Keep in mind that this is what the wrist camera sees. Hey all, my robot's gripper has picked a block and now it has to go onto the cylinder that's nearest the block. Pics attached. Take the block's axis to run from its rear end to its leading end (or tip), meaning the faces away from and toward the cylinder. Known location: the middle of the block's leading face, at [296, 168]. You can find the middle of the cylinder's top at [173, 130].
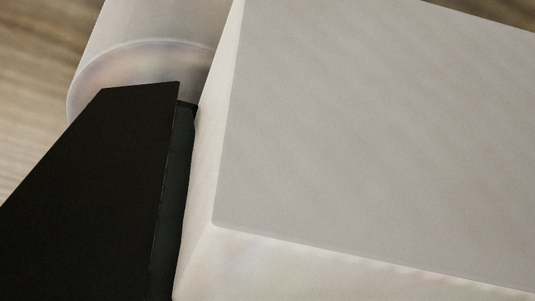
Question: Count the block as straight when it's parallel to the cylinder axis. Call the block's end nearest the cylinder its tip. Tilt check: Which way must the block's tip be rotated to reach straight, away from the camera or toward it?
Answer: The tip must be rotated 9° away from the camera.
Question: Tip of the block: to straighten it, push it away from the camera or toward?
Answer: Away
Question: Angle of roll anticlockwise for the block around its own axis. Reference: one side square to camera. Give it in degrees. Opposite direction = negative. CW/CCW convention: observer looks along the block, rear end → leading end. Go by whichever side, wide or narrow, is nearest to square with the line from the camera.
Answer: -17
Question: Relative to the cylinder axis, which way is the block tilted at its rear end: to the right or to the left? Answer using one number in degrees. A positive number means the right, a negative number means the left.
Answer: -2
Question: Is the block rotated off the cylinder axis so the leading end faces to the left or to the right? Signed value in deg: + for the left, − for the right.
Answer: -2
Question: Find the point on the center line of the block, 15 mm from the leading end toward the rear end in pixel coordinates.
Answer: [289, 273]
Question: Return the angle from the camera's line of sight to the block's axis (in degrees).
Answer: 54°
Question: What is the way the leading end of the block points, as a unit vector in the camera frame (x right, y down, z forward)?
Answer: [0.08, -0.79, 0.60]
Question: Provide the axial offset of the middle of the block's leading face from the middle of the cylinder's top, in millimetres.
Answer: 5.3 mm
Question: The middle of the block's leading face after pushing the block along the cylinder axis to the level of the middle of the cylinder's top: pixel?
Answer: [296, 140]
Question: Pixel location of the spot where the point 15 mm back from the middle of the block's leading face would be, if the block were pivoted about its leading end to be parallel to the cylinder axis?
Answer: [297, 263]
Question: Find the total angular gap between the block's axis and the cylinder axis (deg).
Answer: 9°
